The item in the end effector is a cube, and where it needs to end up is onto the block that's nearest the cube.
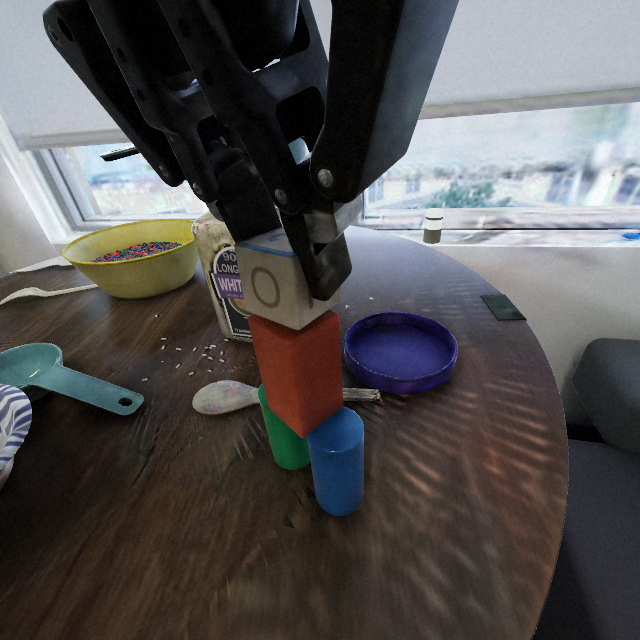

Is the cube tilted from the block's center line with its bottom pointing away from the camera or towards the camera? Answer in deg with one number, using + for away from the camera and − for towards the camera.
-3
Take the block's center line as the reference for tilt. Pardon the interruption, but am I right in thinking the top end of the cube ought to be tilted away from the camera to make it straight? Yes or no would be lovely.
No
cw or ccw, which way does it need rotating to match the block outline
cw
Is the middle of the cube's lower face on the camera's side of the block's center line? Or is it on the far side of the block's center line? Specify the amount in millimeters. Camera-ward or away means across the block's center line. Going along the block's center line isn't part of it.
far side, 2.6 mm
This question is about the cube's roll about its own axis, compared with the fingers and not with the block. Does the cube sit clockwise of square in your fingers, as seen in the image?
No
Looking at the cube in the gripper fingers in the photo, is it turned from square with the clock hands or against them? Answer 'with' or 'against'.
against
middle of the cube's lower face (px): x=294, y=306
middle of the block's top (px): x=292, y=314
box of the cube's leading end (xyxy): [245, 286, 342, 332]
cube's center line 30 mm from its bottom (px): x=287, y=239
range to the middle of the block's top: 14.2 cm
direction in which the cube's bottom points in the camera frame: [0.05, 0.86, 0.51]
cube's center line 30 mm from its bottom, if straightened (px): x=285, y=241
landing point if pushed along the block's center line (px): x=295, y=311
